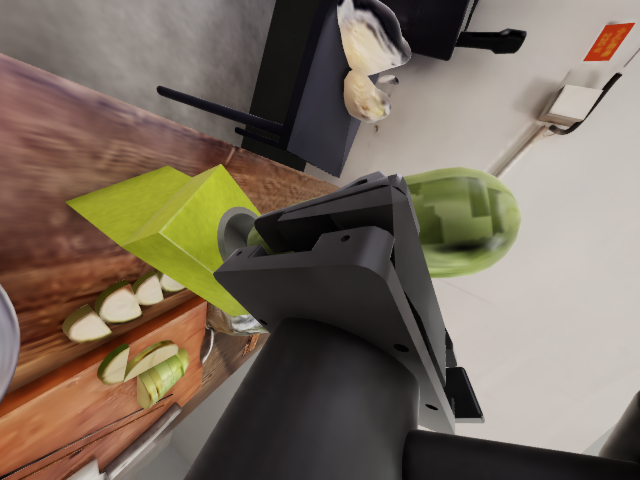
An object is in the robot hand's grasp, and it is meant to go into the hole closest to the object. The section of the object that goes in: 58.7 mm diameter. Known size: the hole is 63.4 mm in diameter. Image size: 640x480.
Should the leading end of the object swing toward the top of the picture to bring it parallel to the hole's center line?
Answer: No

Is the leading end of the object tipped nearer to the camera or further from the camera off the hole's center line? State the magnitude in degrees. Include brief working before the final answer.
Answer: If it were straight, the object would be seen about 56° from end-on
It's seen about 39° from end-on
Its tail end leans 56 - 39 = 17° nearer to the camera, so its leading end points further from the camera
Answer: 17° further

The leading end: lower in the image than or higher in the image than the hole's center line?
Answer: Lower

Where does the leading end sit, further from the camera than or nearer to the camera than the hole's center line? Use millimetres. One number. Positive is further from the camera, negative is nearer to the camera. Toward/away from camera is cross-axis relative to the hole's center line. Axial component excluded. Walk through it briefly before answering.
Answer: Leading end at (265, 244), hole at (250, 245)
Gap along the axis ≈ 8.3 mm
Pushed straight in, it lands at (258, 246)
Its miss has a component of 7.9 px further from the camera
Scale that way ≈ 0.63 px/mm
Offset = 7.9 / 0.63 = 12.5 mm
Answer: +12.5

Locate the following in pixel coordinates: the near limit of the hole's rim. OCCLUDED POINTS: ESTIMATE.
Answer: (225, 251)

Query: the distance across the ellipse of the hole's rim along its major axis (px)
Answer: 67

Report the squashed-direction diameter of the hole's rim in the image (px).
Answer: 43

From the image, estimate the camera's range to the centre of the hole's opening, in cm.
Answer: 20.7 cm
